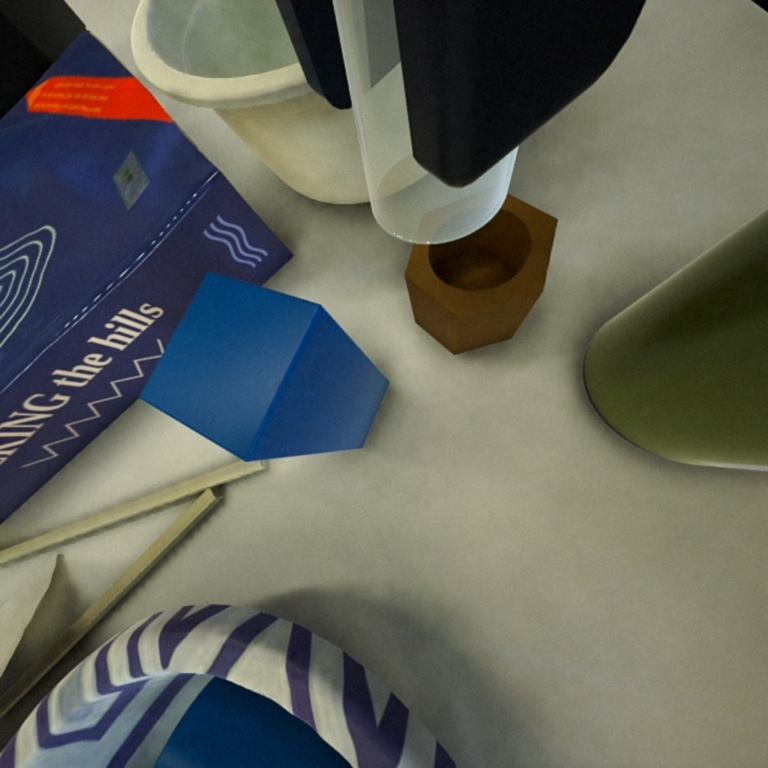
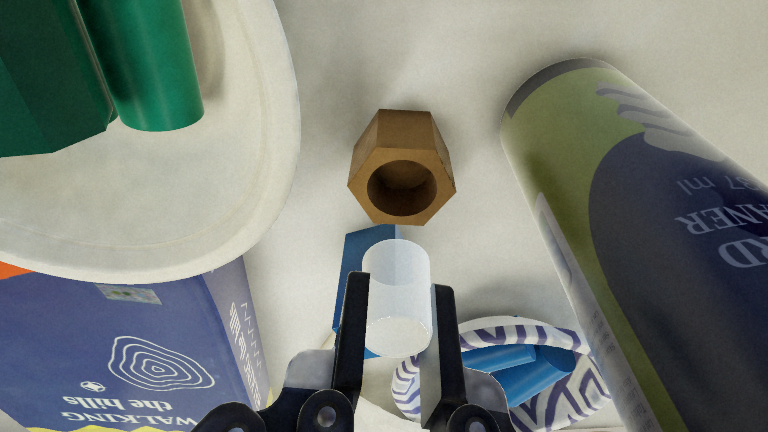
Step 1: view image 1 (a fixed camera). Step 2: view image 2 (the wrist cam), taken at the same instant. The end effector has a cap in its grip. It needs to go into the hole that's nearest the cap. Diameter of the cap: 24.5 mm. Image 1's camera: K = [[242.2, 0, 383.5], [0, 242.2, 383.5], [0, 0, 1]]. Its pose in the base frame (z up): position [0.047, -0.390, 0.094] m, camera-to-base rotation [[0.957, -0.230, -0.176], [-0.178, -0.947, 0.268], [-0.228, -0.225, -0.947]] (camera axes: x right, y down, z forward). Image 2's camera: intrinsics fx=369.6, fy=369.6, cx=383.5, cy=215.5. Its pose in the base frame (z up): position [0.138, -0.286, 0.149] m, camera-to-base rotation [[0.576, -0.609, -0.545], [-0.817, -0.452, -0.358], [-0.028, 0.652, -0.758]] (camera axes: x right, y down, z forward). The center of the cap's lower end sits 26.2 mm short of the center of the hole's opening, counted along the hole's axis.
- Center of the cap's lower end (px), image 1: (436, 190)
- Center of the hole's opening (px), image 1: (477, 247)
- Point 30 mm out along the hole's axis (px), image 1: (501, 111)
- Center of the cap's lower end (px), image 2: (395, 264)
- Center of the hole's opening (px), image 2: (401, 189)
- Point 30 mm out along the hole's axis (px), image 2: (402, 243)
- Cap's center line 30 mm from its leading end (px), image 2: (396, 334)
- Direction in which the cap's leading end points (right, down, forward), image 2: [0.02, -0.60, 0.80]
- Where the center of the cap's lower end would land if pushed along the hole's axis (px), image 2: (396, 217)
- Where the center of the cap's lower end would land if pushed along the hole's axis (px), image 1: (438, 280)
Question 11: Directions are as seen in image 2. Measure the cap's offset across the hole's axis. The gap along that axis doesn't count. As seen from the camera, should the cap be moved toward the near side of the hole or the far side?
near
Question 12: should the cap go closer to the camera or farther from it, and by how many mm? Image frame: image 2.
closer to the camera, 14.2 mm
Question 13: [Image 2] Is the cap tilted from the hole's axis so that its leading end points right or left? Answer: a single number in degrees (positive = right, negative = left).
-0.6
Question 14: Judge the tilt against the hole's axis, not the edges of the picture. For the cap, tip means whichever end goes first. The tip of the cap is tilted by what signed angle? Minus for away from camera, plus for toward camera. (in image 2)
-3.6°
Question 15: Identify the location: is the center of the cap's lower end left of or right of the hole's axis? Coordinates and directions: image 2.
Left
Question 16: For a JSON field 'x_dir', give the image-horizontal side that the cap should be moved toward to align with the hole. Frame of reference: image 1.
right
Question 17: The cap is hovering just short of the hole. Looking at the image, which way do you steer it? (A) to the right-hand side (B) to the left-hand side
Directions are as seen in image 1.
A
